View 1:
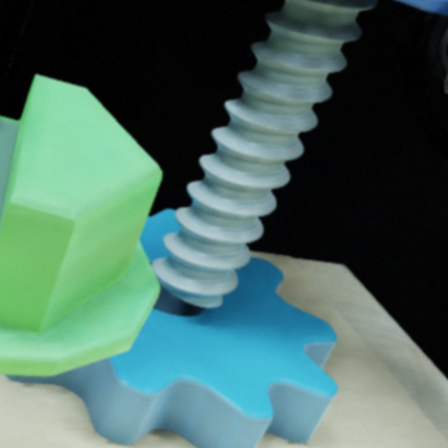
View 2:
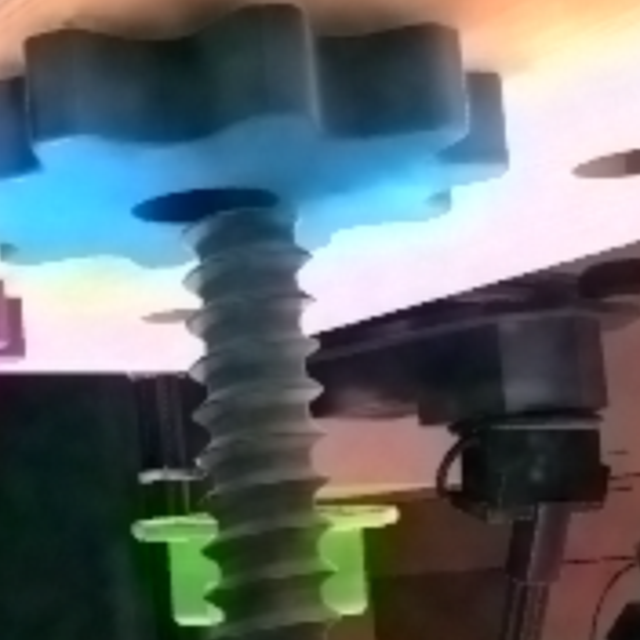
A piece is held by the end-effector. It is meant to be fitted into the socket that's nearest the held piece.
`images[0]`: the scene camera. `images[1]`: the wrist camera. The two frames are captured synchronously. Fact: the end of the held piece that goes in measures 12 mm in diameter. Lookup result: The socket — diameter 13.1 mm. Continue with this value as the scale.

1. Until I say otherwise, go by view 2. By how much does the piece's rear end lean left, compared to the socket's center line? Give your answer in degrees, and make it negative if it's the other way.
1.1
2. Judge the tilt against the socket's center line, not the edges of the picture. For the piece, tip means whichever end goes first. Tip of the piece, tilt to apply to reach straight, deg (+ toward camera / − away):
4.0°
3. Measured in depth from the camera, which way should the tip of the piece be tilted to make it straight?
Toward the camera
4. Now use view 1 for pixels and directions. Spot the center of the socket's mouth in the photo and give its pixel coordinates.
(161, 286)
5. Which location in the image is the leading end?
(183, 288)
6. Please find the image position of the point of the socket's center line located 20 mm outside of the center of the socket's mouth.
(219, 161)
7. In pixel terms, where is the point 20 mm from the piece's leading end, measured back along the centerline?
(245, 158)
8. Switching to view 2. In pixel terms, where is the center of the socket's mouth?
(204, 207)
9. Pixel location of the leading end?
(238, 221)
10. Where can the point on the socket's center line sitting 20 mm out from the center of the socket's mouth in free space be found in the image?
(224, 427)
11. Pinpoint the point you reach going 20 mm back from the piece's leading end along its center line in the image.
(254, 440)
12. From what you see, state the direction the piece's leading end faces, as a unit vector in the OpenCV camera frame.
[-0.07, -0.99, 0.15]
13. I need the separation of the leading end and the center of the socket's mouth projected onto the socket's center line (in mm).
1.6
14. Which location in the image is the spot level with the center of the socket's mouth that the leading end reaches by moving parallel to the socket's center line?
(237, 203)
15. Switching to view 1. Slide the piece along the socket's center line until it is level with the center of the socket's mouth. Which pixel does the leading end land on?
(179, 298)
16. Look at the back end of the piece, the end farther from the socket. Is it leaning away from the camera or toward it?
Away
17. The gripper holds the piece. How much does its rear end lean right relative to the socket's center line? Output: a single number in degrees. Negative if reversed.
0.2
